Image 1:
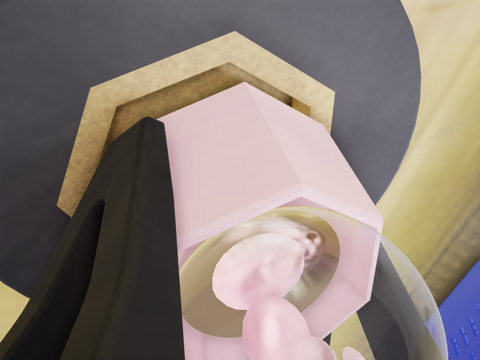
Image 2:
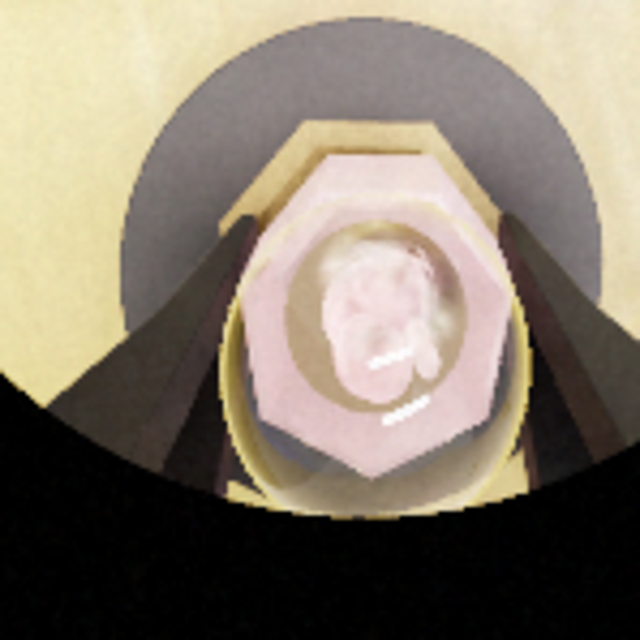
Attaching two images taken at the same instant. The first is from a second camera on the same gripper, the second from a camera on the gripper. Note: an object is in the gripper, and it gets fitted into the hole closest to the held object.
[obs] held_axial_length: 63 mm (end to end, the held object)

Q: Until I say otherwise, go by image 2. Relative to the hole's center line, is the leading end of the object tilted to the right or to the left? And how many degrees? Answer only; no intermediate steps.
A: right, 1°

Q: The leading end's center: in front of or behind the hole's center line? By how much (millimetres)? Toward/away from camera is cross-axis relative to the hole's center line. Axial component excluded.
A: behind, 0.5 mm

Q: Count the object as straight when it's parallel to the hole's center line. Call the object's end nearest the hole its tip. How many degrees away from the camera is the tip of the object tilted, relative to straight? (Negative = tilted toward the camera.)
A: 4°

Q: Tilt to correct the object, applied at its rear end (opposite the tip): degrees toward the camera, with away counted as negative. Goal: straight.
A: -4°

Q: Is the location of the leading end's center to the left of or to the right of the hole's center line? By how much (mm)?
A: right, 2.7 mm
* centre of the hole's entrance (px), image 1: (208, 171)
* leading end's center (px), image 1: (222, 188)
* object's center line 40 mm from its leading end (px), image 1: (300, 335)
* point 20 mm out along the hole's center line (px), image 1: (235, 235)
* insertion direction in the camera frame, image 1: [-0.31, -0.62, 0.72]
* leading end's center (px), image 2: (378, 267)
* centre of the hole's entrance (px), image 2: (365, 259)
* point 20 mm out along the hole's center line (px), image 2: (365, 292)
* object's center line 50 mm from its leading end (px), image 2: (379, 364)
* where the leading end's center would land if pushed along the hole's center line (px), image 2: (377, 260)
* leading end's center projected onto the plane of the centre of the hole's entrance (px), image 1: (217, 176)

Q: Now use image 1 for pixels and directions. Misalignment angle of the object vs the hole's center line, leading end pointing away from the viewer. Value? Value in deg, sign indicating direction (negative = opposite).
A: +3

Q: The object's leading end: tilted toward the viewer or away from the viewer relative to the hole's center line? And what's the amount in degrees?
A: away, 3°
